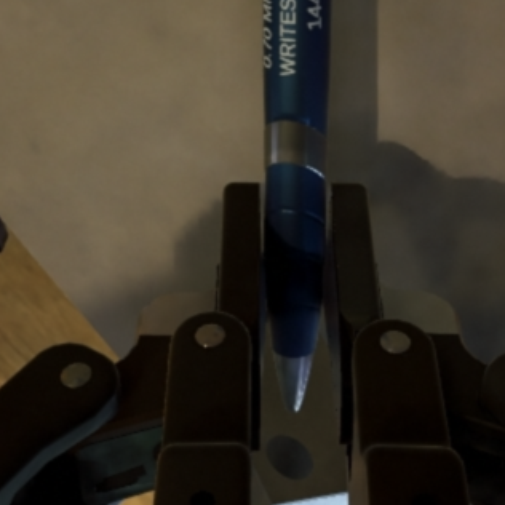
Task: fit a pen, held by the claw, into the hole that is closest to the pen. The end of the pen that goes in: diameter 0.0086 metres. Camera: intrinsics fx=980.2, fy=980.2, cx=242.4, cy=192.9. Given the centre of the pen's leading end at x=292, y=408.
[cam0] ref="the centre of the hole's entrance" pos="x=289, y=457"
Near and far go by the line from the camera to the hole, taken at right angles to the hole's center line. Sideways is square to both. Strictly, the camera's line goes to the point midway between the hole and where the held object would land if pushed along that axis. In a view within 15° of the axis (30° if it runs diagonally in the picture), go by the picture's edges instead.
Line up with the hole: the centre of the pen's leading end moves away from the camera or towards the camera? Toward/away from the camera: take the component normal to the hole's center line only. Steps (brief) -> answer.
Leading end at x=292, y=408, hole at x=289, y=457
Gap along the axis ≈ 7.8 mm
Pushed straight in, it lands at x=275, y=432
Its miss has a component of 10.8 px away from the camera
Scale that way ≈ 3.54 px/mm
Offset = 10.8 / 3.54 = 3.1 mm
Final answer: Towards
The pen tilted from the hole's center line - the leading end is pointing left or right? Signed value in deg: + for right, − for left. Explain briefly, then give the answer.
Leading end at x=292, y=408
50 mm back along its center line: x=295, y=178
If it were straight, that would be at x=423, y=224
The difference has a component of 130.9 px left
At about 5.9 px/mm, that's 130.9 / 5.9 = 22.2 mm
Its back end leans asin(22.2 / 50) = 26° that way, so its leading end points right
Final answer: 26
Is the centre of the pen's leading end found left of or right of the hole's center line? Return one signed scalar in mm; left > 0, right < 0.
5.1
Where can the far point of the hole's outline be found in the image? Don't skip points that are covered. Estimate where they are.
x=300, y=442
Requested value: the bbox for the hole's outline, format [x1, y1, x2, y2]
[266, 435, 313, 479]
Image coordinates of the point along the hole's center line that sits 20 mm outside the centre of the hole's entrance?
x=336, y=393
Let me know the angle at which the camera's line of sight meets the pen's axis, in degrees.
51
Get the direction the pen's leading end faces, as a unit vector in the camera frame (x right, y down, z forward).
[0.01, 0.89, 0.45]
